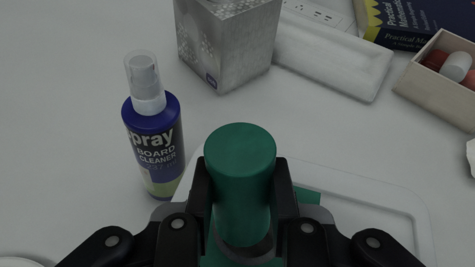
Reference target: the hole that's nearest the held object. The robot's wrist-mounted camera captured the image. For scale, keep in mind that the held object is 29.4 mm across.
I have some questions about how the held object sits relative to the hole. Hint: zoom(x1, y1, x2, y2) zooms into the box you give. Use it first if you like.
zoom(140, 87, 320, 267)
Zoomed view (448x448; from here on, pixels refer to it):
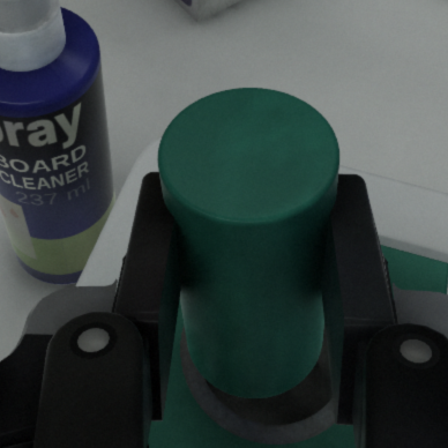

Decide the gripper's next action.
Tilt the held object's back end 7° right and 5° closer to the camera, pivoting on its bottom. Shift the held object 4.6 mm right and 3.7 mm farther from the camera. Then push it straight in.
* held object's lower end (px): (254, 333)
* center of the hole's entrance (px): (272, 347)
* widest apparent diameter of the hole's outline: 151 px
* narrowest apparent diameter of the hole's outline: 143 px
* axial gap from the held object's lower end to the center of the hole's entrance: 13.9 mm
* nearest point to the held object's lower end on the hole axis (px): (278, 323)
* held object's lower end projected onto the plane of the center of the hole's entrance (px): (249, 357)
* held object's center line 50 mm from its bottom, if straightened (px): (280, 215)
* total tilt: 9°
